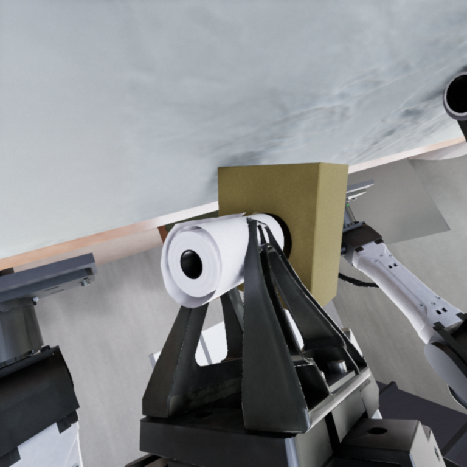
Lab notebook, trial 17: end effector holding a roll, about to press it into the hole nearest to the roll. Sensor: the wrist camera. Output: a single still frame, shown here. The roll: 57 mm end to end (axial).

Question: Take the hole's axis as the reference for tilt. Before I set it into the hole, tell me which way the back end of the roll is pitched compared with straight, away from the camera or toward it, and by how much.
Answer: Toward the camera by 10°
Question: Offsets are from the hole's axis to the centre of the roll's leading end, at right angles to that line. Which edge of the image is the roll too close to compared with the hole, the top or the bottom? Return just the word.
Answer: top
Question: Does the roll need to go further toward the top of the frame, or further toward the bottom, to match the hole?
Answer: Further toward the bottom
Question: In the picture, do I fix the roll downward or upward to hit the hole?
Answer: Fix it downward in the picture.
